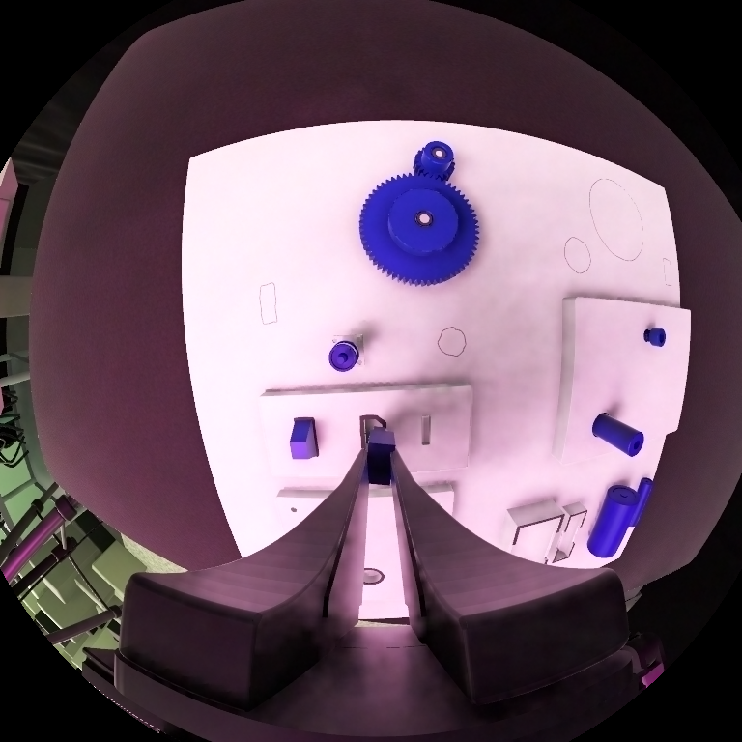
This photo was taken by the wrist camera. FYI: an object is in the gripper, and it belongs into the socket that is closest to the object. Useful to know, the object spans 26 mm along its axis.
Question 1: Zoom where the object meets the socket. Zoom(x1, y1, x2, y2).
zoom(340, 370, 440, 470)
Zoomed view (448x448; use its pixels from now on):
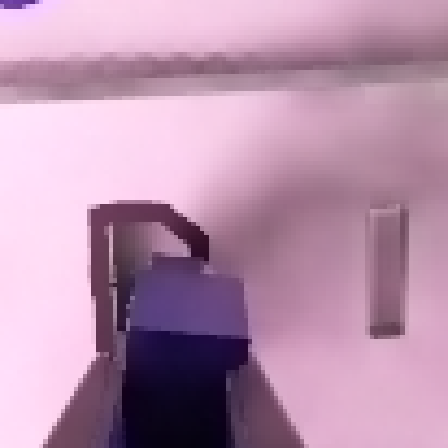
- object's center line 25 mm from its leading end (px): [178, 420]
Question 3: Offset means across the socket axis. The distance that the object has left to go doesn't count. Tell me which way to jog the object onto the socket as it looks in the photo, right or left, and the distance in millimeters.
Left, 3.1 millimeters
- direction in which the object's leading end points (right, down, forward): [0.03, -0.17, 0.98]
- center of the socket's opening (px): [151, 292]
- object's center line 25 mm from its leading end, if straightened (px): [183, 423]
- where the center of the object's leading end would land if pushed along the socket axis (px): [177, 309]
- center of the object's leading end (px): [178, 321]
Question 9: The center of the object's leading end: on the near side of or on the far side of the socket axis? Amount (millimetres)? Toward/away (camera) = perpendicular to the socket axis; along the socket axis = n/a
far side, 2.2 mm
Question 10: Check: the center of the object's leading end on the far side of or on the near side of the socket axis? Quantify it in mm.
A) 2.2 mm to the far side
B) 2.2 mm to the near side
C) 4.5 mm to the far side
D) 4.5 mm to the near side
A
